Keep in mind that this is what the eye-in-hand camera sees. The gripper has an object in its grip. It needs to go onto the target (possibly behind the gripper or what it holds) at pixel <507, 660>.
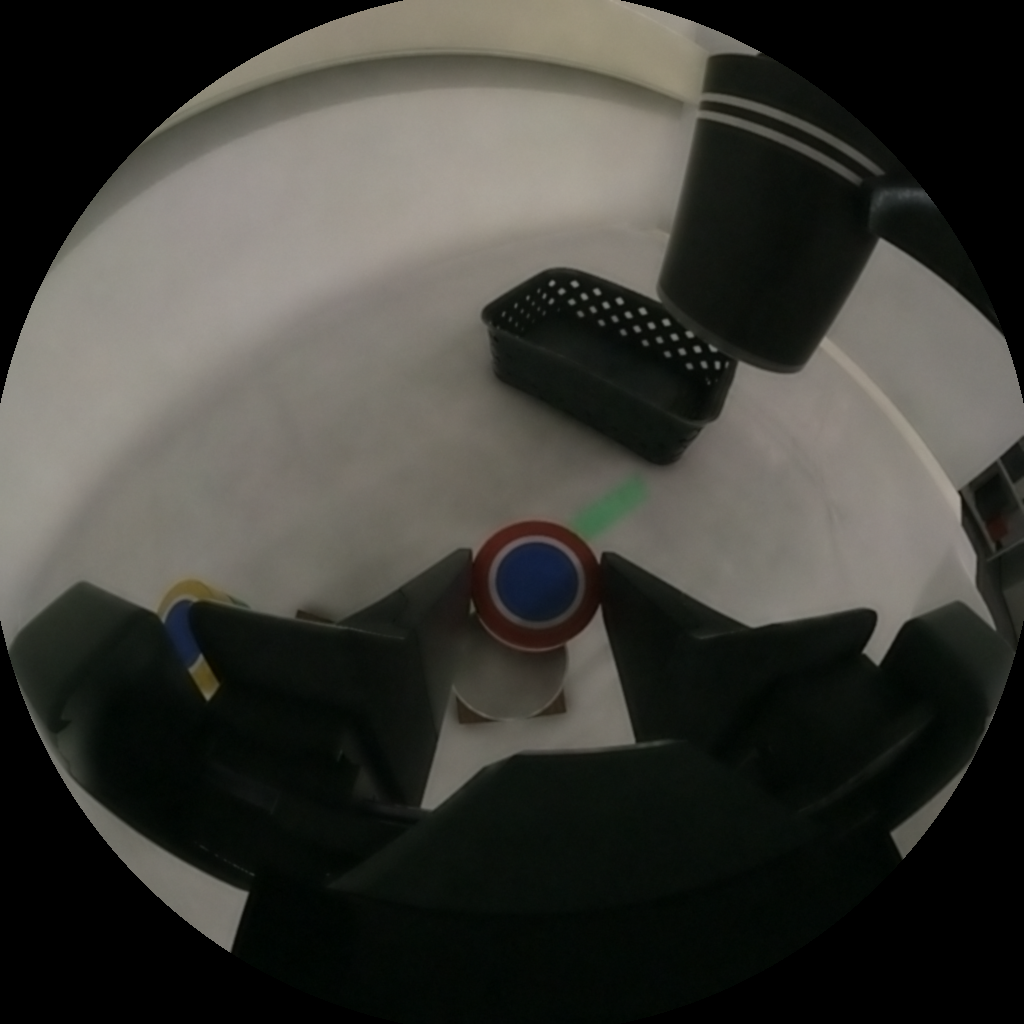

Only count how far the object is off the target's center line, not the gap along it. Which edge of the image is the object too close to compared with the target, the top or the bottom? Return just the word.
top

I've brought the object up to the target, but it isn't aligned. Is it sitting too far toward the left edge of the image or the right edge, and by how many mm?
The right edge, 8.7 mm

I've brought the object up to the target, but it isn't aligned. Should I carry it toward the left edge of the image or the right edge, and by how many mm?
The left edge, 8.7 mm

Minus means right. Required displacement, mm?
8.7 mm
